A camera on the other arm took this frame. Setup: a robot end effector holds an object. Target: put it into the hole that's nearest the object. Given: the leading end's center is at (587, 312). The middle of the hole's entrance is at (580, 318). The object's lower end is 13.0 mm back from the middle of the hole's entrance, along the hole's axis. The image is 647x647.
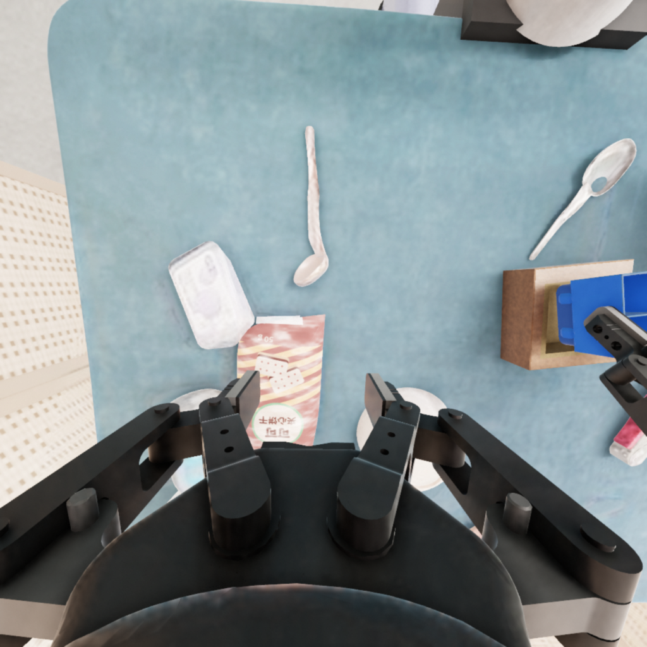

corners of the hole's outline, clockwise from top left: (549, 288), (616, 282), (609, 347), (545, 353)
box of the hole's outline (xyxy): [545, 282, 616, 353]
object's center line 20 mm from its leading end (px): (612, 312)
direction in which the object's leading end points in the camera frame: [0.01, -0.05, 1.00]
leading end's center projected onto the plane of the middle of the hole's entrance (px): (573, 310)

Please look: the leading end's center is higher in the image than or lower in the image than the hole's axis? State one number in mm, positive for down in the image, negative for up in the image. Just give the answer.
-6.9

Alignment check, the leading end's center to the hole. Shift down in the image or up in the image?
down

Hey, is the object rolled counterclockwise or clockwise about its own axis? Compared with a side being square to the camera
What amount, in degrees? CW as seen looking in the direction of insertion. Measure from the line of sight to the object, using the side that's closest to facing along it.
counterclockwise, 6 degrees

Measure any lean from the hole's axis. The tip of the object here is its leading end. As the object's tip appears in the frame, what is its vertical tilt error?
Tip tilted down

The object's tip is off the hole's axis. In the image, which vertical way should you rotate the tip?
Up

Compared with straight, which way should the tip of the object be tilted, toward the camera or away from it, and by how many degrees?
Toward the camera, 3°

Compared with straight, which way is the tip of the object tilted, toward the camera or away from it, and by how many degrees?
Away from the camera, 3°

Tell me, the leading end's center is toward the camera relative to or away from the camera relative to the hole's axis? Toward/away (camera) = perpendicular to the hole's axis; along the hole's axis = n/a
toward

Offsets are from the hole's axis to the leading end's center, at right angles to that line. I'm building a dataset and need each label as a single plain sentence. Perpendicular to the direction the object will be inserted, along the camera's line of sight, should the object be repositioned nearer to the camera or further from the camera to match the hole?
It should be repositioned further from the camera.
